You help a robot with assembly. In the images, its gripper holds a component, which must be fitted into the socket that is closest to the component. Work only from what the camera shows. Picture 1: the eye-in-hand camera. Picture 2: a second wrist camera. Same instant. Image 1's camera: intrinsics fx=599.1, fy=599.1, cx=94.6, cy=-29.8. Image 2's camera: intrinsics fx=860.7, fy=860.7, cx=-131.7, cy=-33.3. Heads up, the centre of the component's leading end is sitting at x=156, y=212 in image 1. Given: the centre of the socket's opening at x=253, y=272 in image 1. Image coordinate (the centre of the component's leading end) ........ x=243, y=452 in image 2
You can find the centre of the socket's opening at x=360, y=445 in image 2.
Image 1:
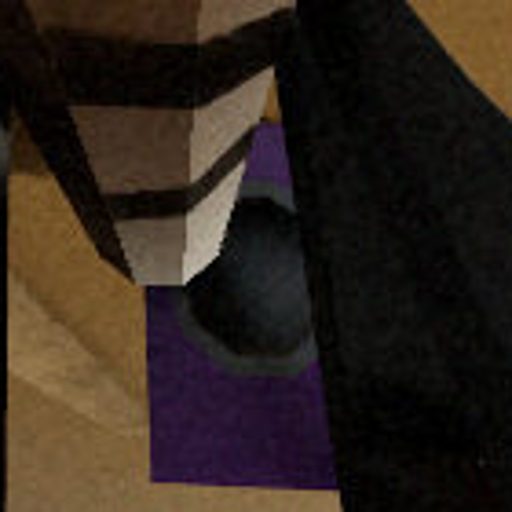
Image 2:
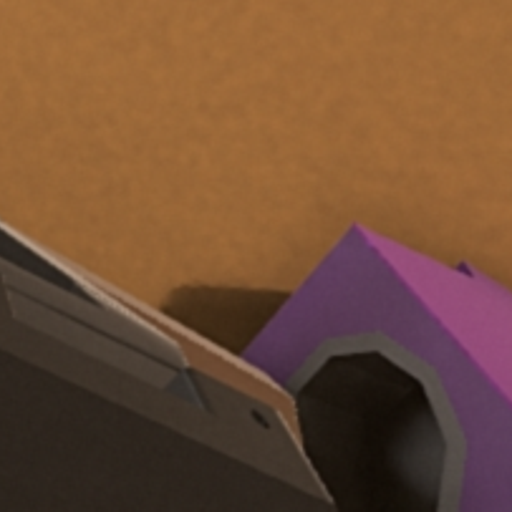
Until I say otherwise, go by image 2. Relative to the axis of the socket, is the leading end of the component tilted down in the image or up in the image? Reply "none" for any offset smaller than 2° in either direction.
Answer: Down
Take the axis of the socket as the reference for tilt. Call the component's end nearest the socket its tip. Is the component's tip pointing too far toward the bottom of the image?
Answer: Yes
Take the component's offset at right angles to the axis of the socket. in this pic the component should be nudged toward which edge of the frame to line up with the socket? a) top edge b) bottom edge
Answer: a
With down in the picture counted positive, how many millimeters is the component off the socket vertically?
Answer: 10 mm
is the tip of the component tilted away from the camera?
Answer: no
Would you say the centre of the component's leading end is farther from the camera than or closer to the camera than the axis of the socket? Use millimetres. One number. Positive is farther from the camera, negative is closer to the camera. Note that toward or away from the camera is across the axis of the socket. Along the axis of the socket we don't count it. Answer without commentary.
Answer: 25
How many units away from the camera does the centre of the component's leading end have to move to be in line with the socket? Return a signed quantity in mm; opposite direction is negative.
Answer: -25
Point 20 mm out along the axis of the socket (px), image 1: x=258, y=270
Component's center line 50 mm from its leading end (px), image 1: x=149, y=151
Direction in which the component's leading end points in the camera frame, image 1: [0.11, 0.57, 0.82]
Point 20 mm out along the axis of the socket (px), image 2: x=283, y=414
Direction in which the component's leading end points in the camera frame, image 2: [0.85, 0.51, 0.10]
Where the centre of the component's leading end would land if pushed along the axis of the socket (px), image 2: x=260, y=458
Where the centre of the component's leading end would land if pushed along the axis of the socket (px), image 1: x=157, y=214
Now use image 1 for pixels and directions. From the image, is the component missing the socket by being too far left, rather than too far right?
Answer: Yes
